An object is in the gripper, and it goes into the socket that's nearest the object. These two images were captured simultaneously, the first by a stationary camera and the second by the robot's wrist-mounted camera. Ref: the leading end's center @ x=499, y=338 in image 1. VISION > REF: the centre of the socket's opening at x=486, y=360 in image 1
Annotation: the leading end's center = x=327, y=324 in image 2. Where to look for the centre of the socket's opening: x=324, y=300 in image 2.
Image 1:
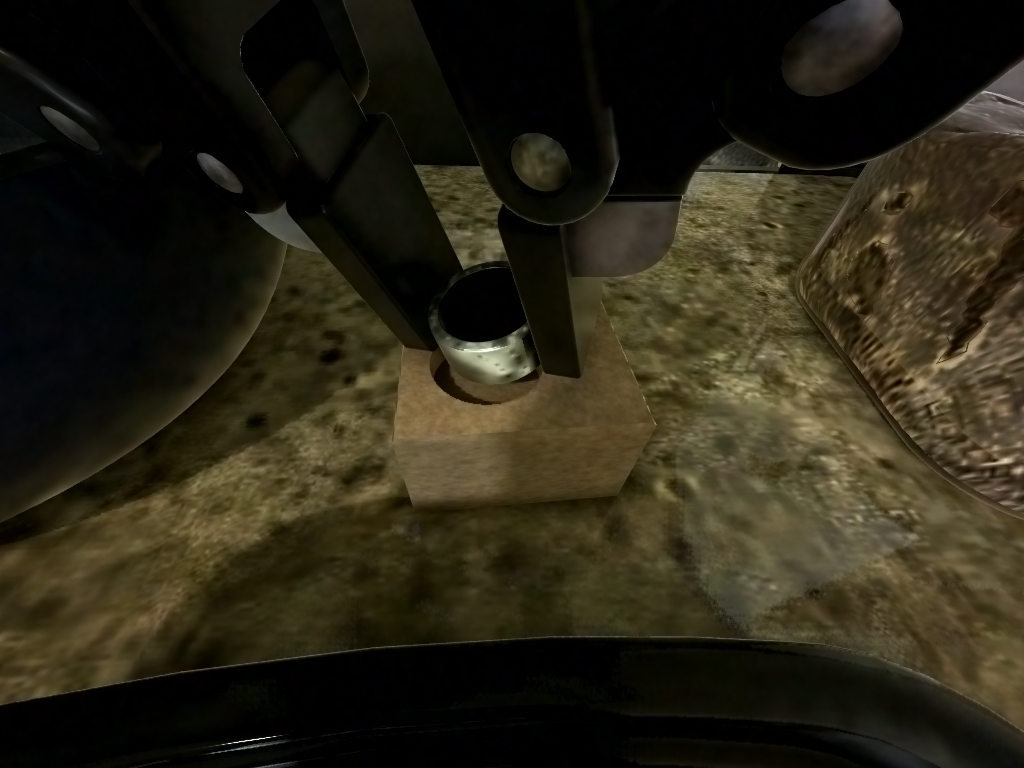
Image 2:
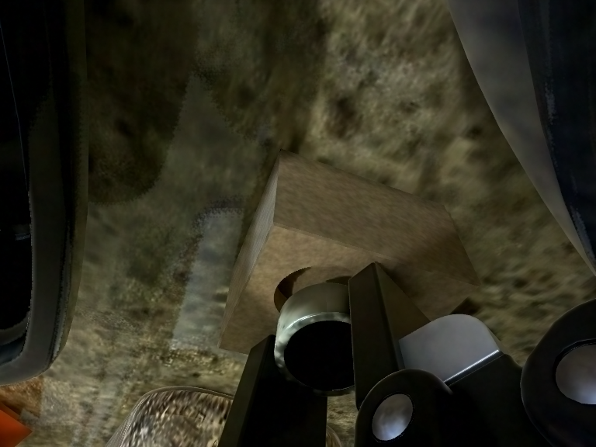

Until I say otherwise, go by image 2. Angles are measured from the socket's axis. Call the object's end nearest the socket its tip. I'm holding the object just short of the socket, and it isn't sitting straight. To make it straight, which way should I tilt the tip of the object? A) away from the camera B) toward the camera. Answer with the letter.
B

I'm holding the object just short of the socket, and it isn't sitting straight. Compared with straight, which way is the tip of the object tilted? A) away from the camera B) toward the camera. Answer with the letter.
A

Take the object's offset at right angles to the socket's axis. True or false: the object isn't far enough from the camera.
False
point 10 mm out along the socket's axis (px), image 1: x=487, y=324
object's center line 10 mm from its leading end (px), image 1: x=488, y=304
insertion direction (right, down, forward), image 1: [-0.05, 0.67, 0.74]
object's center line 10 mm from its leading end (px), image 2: x=329, y=354
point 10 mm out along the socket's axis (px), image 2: x=326, y=336
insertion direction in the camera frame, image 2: [0.02, -0.64, 0.76]
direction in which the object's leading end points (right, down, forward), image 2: [0.03, -0.41, 0.91]
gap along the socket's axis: 5 mm
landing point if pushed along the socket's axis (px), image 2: x=326, y=308
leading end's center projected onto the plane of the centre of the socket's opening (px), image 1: x=498, y=353

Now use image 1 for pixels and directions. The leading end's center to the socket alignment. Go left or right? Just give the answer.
left

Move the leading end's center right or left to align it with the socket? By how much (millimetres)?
left, 3 mm
